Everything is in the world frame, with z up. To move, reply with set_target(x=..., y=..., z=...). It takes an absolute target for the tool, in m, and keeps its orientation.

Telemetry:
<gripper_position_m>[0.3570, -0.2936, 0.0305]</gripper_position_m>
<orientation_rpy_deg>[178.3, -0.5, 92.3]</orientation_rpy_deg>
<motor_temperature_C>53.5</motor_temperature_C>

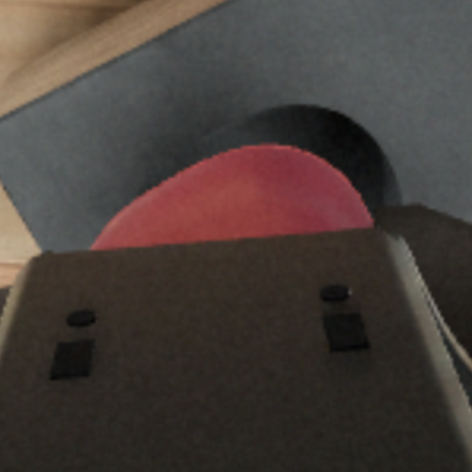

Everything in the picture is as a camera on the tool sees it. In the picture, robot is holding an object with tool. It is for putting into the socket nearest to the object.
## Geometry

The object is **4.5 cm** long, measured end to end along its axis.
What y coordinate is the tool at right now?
-0.2936

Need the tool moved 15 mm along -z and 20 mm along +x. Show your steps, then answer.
Now at [0.3570, -0.2936, 0.0305]
Move by [0.0200, 0.0000, -0.0150]
x: 0.3570 + 0.0200 = 0.3770
y: -0.2936 + 0.0000 = -0.2936
z: 0.0305 - 0.0150 = 0.0155
So: set_target(x=0.3770, y=-0.2936, z=0.0155)
